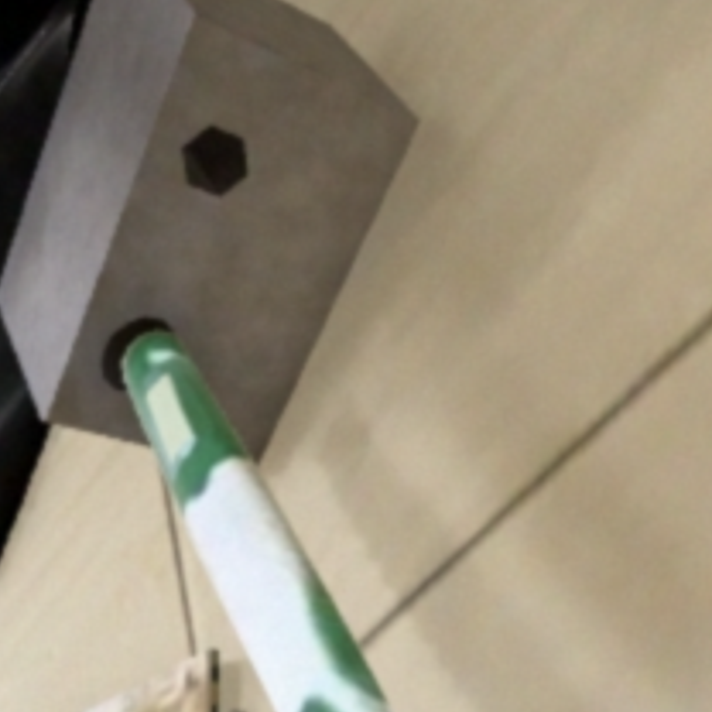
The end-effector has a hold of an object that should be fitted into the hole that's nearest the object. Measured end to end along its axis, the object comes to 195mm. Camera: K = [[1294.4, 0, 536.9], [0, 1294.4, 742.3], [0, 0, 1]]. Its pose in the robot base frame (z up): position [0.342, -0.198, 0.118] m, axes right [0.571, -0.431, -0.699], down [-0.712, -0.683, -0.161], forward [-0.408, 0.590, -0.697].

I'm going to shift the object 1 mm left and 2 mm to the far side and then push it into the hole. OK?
Yes. It's already straight, so go ahead.
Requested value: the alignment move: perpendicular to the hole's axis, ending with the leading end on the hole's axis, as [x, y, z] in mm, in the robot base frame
[-2.2, 0.0, -0.3]
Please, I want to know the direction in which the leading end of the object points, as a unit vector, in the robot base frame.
[-0.03, 1.00, -0.02]
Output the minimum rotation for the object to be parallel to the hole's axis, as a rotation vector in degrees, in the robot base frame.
[1, 0, -2]
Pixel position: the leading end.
[152, 361]
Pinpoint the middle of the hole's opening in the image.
[138, 355]
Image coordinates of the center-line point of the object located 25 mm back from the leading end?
[196, 445]
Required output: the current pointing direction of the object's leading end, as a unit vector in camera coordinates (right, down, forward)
[-0.43, -0.66, 0.61]
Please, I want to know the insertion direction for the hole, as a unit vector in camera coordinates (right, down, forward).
[-0.43, -0.68, 0.59]
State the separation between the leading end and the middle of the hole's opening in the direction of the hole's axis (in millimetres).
6
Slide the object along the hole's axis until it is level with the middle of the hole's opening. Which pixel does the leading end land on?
[143, 342]
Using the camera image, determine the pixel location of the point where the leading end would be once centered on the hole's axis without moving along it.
[148, 374]
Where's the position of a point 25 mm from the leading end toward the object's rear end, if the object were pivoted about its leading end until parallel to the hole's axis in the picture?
[197, 450]
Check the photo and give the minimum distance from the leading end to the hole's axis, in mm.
2
